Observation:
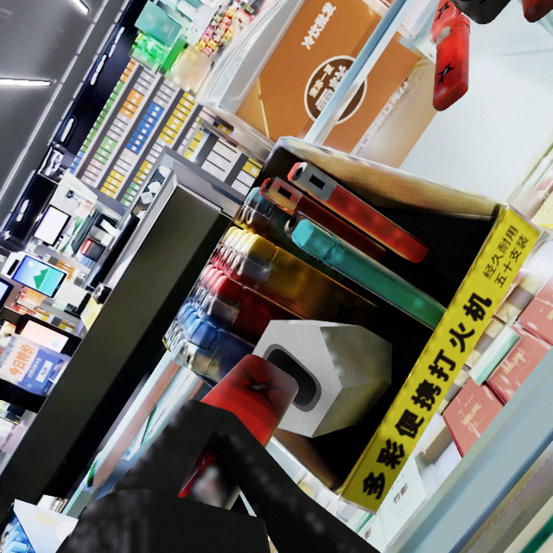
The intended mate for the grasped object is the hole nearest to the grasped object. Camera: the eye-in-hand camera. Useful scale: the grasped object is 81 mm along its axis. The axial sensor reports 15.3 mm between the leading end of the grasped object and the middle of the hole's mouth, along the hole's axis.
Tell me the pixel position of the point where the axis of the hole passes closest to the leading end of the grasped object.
(265,380)
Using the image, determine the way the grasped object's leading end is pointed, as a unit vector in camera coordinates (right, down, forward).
[0.25, -0.16, 0.95]
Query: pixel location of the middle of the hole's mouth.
(289,376)
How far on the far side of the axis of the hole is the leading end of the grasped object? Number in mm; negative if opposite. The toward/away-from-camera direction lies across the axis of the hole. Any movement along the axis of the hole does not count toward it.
-3
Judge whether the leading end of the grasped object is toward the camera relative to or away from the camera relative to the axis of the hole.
toward
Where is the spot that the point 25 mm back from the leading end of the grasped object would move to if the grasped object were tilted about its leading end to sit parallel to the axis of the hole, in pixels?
(223,381)
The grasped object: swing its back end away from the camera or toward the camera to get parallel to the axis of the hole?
away
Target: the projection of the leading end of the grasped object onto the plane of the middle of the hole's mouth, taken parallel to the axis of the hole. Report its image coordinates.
(294,372)
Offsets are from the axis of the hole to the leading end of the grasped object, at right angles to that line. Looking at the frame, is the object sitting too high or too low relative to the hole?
Too high
